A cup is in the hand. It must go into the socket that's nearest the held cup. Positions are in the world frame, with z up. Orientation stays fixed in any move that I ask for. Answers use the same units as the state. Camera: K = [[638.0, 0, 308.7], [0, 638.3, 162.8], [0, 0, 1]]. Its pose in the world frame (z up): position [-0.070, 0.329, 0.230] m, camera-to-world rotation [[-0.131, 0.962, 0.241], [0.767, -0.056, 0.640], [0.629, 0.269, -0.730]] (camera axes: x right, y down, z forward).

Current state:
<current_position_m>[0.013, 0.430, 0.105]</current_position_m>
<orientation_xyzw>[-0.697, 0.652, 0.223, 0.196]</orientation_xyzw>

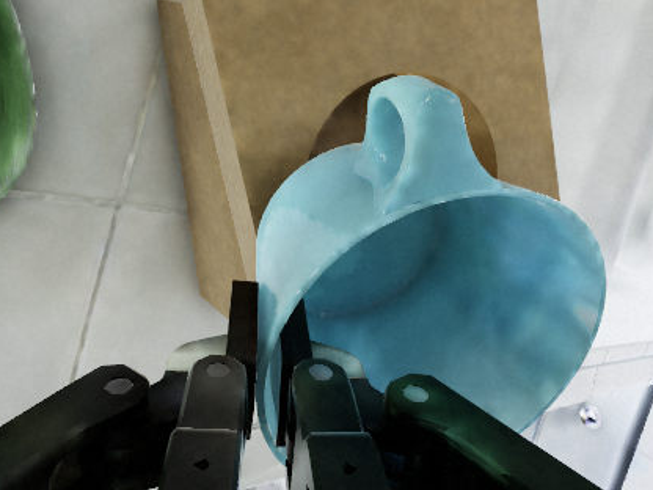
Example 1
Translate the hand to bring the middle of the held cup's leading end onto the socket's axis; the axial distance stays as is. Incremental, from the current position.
[-0.015, 0.025, 0.006]
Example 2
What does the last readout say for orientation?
[-0.697, 0.652, 0.223, 0.196]
